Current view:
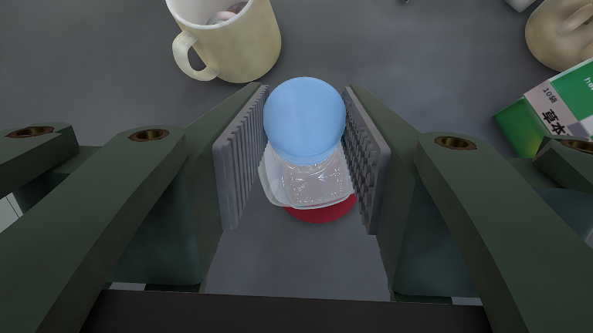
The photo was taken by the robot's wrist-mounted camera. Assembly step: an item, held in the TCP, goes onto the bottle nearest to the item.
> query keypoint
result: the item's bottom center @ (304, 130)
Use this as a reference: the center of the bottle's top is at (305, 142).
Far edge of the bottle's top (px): (296, 109)
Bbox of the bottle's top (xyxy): [270, 108, 341, 177]
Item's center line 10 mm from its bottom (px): (304, 122)
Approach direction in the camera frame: [0.10, 0.16, 0.98]
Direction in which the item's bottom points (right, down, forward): [0.03, 0.16, 0.99]
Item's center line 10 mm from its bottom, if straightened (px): (302, 122)
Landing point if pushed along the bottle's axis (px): (306, 138)

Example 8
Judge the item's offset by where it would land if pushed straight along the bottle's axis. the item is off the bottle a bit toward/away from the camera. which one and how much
away, 2 mm

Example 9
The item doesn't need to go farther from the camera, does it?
No, it doesn't.

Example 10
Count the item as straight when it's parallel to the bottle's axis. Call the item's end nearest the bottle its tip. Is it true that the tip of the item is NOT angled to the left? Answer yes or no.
no

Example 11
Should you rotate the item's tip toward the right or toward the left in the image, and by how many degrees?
Toward the right, 4.0°

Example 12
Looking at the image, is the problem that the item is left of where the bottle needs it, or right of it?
It's right of it.

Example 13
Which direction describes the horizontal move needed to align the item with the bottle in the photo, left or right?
Left
